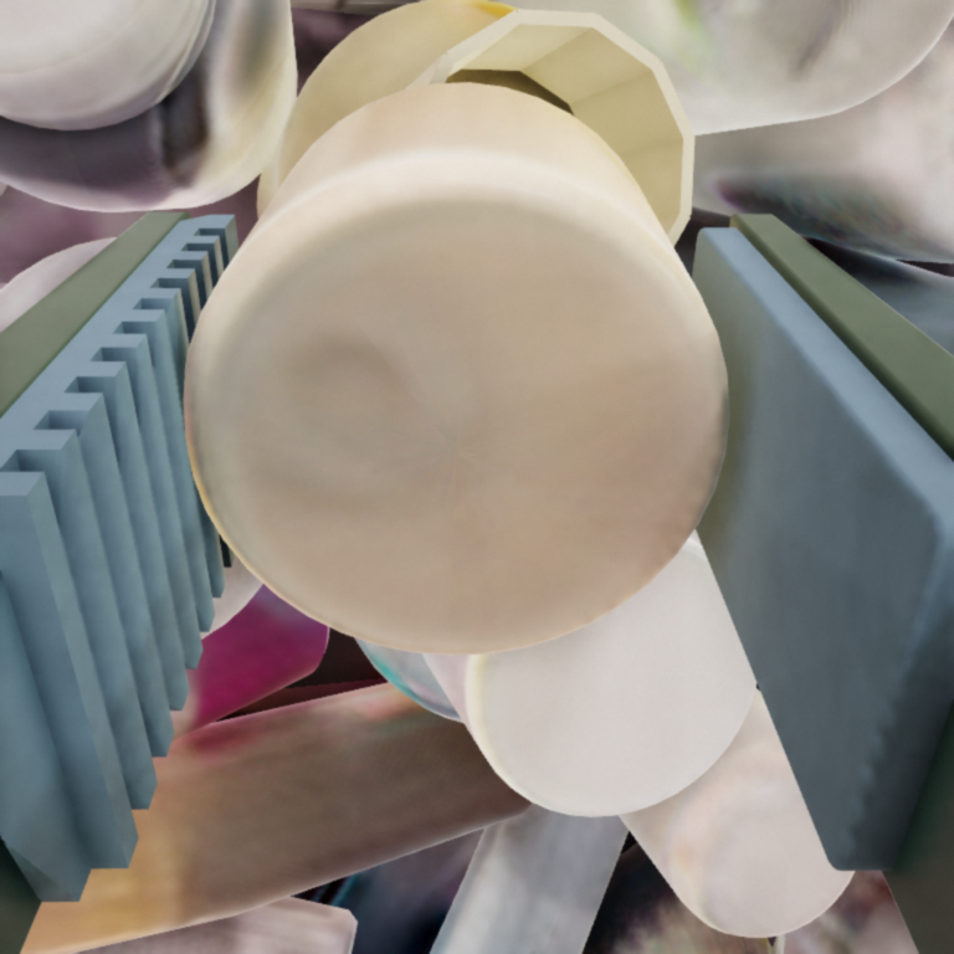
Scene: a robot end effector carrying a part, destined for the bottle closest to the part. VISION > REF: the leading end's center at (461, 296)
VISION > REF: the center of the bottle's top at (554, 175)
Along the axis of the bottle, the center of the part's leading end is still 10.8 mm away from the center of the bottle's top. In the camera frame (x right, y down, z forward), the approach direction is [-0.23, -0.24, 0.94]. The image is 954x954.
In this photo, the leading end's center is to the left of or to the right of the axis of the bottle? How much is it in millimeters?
12.9 mm left
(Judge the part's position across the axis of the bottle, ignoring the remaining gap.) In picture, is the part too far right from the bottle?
No
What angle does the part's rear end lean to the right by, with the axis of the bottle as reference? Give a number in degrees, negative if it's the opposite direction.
-12
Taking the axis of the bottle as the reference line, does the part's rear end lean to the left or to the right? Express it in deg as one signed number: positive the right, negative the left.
-12
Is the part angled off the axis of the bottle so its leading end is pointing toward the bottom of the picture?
No
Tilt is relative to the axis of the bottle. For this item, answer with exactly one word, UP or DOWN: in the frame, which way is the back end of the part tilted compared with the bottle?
DOWN
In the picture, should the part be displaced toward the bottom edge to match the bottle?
No
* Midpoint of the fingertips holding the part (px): (462, 351)
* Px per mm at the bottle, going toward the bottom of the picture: 9.6
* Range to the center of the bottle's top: 10.9 cm
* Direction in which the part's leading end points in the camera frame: [-0.02, -0.50, 0.86]
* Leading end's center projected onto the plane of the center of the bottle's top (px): (440, 290)
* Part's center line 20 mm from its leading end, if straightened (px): (516, 312)
